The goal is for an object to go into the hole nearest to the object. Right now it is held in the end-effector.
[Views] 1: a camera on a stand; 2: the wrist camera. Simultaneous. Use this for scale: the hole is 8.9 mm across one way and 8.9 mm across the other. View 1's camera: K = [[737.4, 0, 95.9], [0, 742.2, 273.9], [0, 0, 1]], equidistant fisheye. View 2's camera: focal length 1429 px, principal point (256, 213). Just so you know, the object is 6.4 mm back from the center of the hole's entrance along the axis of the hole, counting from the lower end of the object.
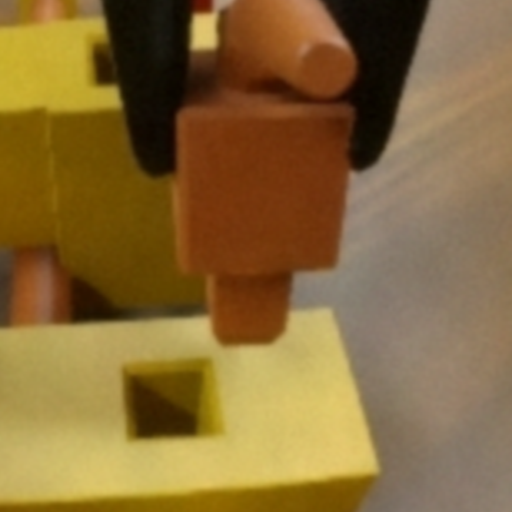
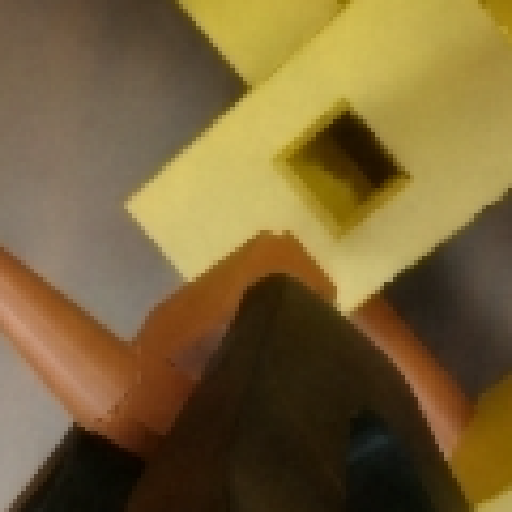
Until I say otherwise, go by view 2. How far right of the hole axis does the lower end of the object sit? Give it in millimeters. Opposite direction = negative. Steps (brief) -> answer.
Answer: Leading end at (288, 268), hole at (340, 170)
Gap along the axis ≈ 6.4 mm
Pushed straight in, it lands at (308, 248)
Its miss has a component of 30.5 px left
Scale that way ≈ 9.45 px/mm
Offset = 30.5 / 9.45 = 3.2 mm
Final answer: -3.2
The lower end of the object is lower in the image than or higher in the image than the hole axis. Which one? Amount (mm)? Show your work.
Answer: Leading end at (288, 268), hole at (340, 170)
Gap along the axis ≈ 6.4 mm
Pushed straight in, it lands at (308, 248)
Its miss has a component of 81.1 px down in the image
Scale that way ≈ 9.37 px/mm
Offset = 81.1 / 9.37 = 8.7 mm
Final answer: 8.7 mm lower
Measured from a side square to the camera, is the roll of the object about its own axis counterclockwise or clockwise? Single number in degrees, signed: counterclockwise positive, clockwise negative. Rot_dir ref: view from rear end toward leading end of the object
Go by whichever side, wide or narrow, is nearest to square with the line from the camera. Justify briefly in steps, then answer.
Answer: Across its leading end, its midline runs from (266, 242) to (310, 293)
Square to the camera, that would run from (257, 253) to (319, 282)
So it's rolled about 28° clockwise
Final answer: -28
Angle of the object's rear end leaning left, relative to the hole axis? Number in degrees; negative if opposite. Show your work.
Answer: Leading end at (288, 268)
10 mm back along its center line: (267, 313)
If it were straight, that would be at (254, 302)
The difference has a component of 13.5 px right
At about 10.24 px/mm, that's 13.5 / 10.24 = 1.3 mm
Its rear end leans asin(1.3 / 10) = 7° that way, so its leading end points left
Final answer: -7
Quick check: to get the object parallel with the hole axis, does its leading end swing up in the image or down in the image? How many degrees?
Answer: 5 degrees down
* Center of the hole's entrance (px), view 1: (171, 398)
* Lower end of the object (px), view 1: (243, 329)
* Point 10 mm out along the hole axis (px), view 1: (175, 343)
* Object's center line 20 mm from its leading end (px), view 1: (252, 171)
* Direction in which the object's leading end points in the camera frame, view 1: [0.08, 0.79, 0.60]
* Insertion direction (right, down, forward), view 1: [0.04, 0.69, 0.72]
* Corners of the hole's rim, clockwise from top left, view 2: (276, 162), (343, 104), (406, 179), (336, 234)
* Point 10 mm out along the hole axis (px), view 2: (309, 198)
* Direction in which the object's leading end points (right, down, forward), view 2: [0.21, -0.38, 0.90]
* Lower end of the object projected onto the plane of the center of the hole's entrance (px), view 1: (237, 364)
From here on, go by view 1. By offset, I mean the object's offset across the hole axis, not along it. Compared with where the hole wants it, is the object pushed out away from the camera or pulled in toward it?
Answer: Pushed out
